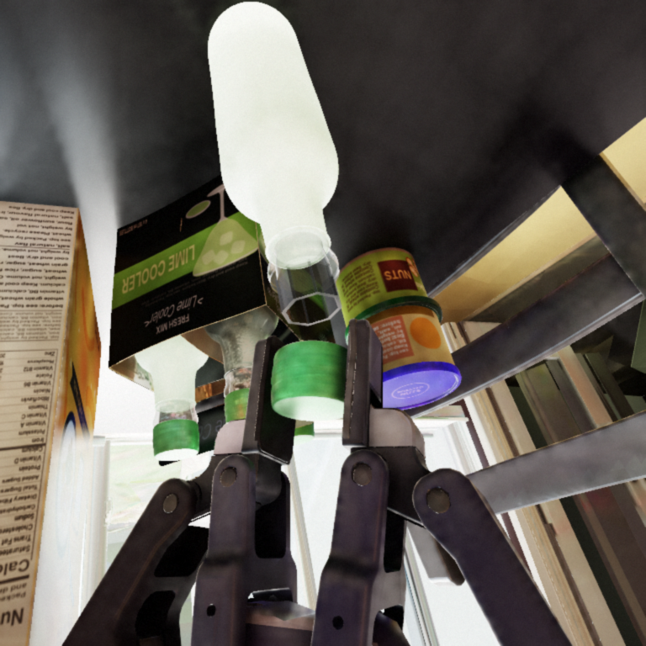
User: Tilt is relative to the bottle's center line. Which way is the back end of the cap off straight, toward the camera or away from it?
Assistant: Toward the camera, by 1.6°.

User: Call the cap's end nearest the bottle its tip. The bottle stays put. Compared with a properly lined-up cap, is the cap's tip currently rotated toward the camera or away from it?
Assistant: The tip is rotated 1.6° away from the camera.

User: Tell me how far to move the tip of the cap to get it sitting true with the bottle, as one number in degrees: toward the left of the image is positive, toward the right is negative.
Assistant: 12.7°

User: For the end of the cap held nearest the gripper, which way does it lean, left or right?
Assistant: left

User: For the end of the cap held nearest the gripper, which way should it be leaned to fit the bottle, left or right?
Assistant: right

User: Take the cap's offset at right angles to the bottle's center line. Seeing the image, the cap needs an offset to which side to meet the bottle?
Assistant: The right
